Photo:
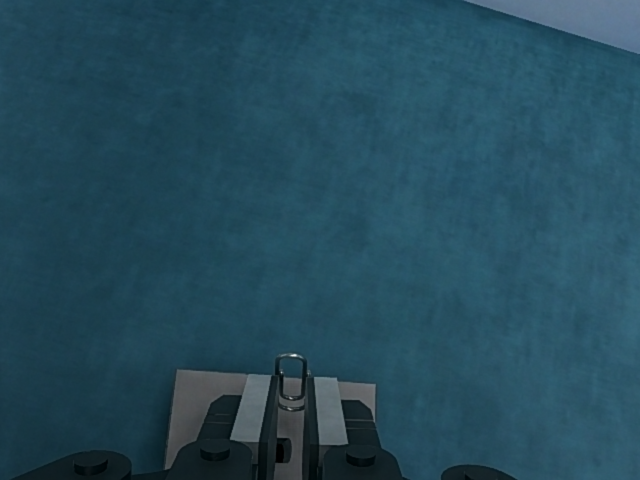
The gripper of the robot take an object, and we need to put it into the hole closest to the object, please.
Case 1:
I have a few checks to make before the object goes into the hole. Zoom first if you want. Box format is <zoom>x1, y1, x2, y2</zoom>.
<zoom>180, 280, 380, 480</zoom>
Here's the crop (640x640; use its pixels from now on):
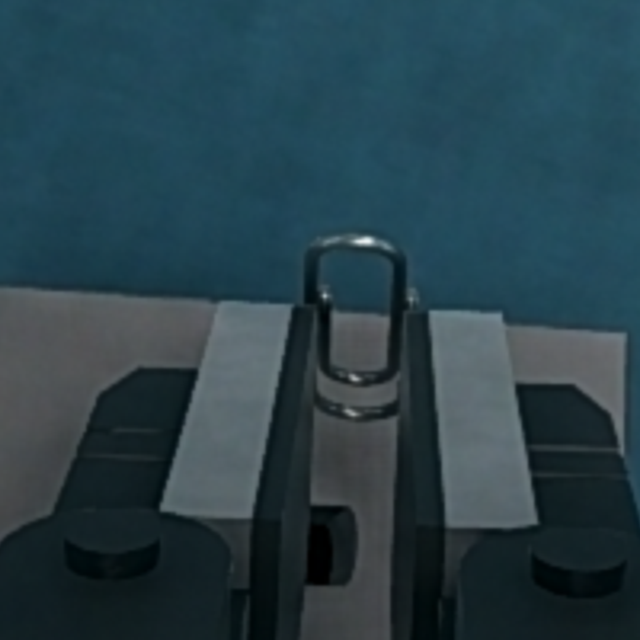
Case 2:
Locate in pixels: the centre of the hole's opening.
(273, 542)
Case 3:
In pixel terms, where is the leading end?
(356, 416)
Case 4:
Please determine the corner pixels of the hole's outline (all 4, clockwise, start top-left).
(191, 496), (359, 507), (354, 587), (184, 577)
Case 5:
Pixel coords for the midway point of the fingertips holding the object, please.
(352, 482)
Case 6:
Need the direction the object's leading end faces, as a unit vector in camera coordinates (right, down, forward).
[-0.04, 0.61, 0.79]
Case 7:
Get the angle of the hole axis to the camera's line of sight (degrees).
6°
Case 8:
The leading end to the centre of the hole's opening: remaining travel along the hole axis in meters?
Unclear when looking along the axis: about 0.000 to 0.006 m. A look from the side would settle it.
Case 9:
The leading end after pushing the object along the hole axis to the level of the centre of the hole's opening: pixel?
(351, 421)
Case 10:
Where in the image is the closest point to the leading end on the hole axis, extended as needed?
(276, 538)
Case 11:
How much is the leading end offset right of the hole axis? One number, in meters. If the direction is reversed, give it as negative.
0.006
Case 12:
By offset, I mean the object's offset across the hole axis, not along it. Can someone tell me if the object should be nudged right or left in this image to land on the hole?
It should be nudged left.
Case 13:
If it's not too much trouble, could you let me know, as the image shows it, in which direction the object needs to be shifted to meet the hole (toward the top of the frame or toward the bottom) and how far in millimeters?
Toward the bottom of the frame, 9 mm
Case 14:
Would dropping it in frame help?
Yes
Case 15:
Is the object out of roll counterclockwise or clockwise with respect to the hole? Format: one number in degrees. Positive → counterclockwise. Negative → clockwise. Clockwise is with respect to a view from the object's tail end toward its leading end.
-3
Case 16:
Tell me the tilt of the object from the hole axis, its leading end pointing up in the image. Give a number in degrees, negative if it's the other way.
-17
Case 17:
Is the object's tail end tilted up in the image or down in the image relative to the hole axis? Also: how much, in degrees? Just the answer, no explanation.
up, 17°
